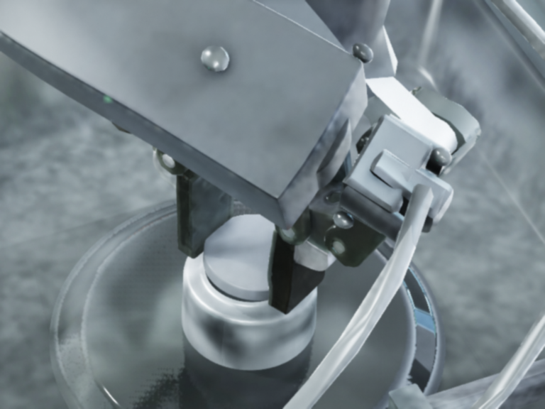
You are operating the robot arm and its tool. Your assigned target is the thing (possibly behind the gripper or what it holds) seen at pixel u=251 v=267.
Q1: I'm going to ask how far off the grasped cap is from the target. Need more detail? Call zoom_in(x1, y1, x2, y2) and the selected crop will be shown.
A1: zoom_in(160, 150, 340, 330)
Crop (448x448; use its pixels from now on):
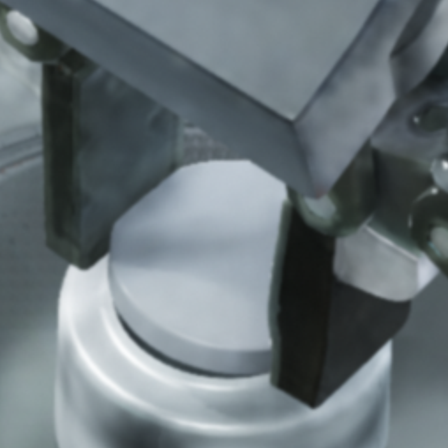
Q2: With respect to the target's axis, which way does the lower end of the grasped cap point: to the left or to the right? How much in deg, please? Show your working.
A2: Lower end at (238, 280)
10 mm back along its center line: (243, 228)
If it were straight, that would be at (241, 229)
The difference has a component of 2.0 px to the right
At about 7.65 px/mm, that's 2.0 / 7.65 = 0.3 mm
Its top leans asin(0.3 / 10) = 2° that way, so its lower end points to the left
So: left, 2 degrees
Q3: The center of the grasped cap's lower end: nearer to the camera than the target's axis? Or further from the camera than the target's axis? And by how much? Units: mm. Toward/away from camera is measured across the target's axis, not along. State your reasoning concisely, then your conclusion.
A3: Lower end at (238, 280), target at (228, 292)
Gap along the axis ≈ 5.3 mm
Pushed straight on, it lands at (236, 307)
Its miss has a component of 15.2 px nearer to the camera
Scale that way ≈ 5.57 px/mm
Offset = 15.2 / 5.57 = 2.7 mm
So: nearer, 2.7 mm
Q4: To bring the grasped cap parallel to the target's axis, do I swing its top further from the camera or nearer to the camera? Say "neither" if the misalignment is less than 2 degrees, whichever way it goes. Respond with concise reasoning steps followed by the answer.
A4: If it were straight, the grasped cap would be seen about 42° from end-on
It's seen about 43° from end-on
Its top leans 43 - 42 = 1° further from the camera, so its lower end points nearer to the camera
So: neither
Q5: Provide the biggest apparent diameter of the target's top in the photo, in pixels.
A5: 245 px
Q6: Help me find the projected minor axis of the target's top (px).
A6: 180 px
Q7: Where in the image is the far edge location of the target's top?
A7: (233, 202)
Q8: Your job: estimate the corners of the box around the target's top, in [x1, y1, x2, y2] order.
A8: [106, 203, 350, 384]
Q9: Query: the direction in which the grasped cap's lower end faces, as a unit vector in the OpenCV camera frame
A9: [-0.07, 0.71, 0.70]
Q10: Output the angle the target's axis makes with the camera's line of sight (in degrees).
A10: 42 degrees
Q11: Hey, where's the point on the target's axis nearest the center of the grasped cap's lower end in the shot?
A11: (229, 265)
